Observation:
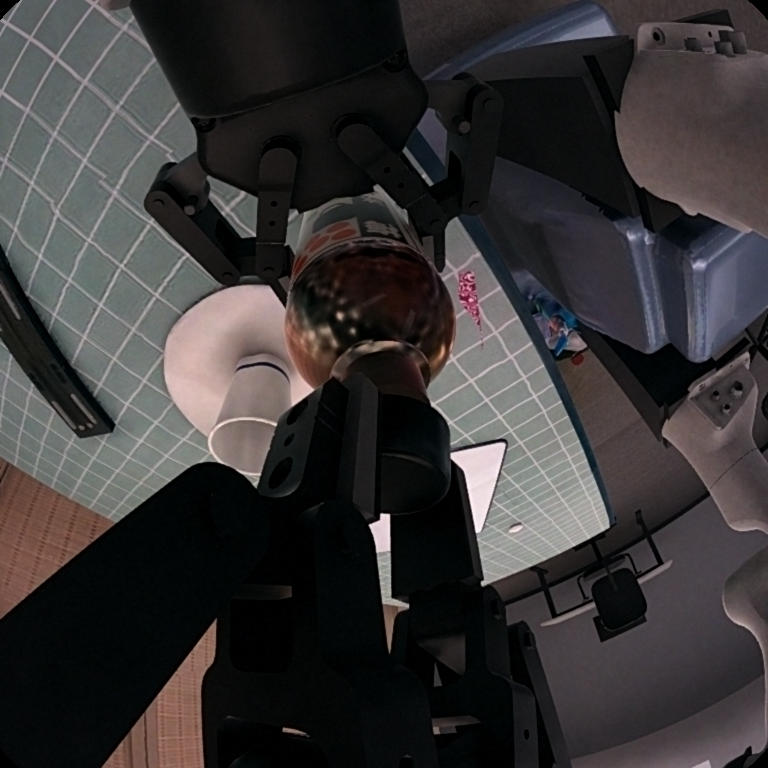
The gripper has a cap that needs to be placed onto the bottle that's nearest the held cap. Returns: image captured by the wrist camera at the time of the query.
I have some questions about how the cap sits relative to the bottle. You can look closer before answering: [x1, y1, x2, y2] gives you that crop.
[310, 360, 480, 530]
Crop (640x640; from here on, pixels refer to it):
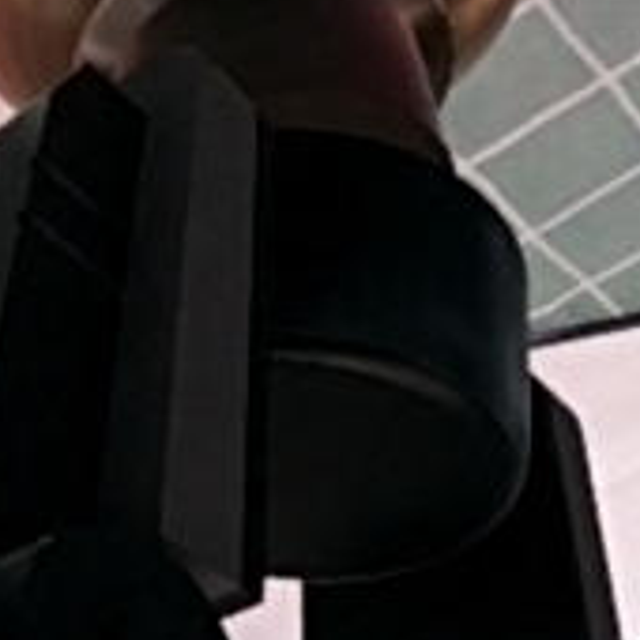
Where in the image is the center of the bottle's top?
(292, 217)
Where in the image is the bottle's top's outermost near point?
(267, 94)
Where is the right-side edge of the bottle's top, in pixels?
(459, 183)
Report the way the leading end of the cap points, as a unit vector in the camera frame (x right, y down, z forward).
[0.10, -0.67, 0.74]
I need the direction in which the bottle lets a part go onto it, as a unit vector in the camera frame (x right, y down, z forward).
[-0.14, -0.67, 0.73]
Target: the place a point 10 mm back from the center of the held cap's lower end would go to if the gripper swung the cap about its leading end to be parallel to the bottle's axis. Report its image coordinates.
(333, 399)
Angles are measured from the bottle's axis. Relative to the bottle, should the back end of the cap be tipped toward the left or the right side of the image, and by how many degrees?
Toward the right side, 13 degrees
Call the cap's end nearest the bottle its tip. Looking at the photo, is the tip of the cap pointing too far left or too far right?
It's pointing too far right.
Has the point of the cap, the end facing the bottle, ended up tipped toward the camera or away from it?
Away from it
